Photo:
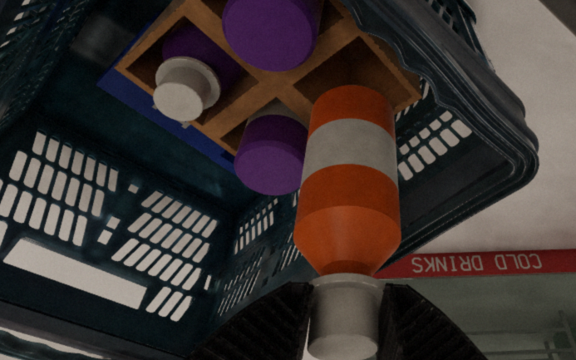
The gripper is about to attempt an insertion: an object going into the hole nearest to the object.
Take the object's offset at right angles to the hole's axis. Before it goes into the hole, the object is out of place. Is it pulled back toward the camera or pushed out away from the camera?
Pulled back
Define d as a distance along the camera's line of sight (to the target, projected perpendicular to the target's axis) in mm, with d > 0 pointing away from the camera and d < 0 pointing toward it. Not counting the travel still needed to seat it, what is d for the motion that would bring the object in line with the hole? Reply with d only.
3
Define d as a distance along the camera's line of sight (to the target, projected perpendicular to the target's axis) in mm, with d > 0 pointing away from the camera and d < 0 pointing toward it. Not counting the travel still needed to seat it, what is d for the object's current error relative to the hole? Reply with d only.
-3
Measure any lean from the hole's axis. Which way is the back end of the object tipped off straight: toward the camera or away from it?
The back end is tipped away from the camera.
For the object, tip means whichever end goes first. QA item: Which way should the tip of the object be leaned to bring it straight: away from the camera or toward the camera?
The tip should be leaned 5.3° away from the camera.
